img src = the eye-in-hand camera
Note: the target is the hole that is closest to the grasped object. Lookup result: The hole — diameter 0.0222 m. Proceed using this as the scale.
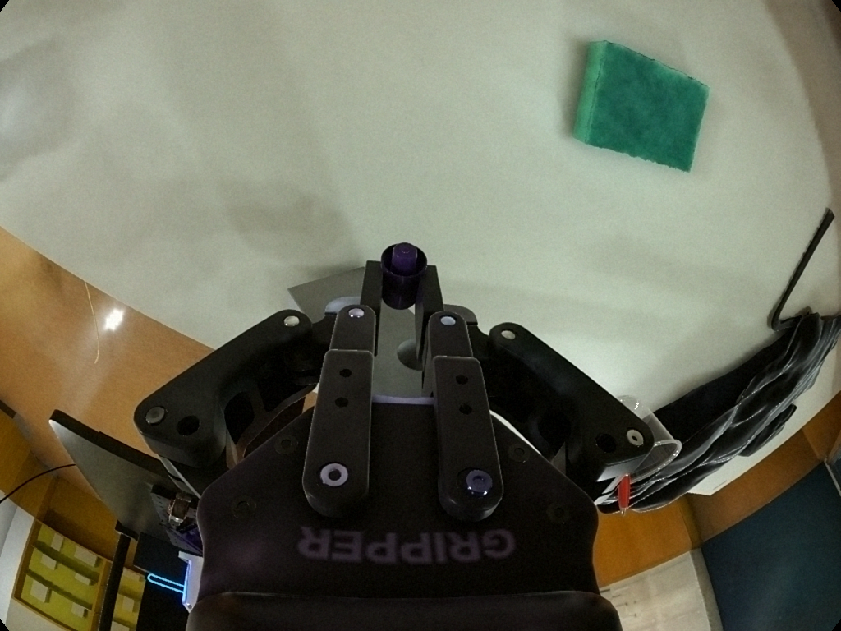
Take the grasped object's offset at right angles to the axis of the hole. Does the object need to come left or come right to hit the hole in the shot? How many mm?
Right, 13.1 mm

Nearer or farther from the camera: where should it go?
nearer

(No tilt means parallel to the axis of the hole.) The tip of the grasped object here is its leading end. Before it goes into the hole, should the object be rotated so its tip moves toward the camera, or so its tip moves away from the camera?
It should be rotated so its tip moves toward the camera.
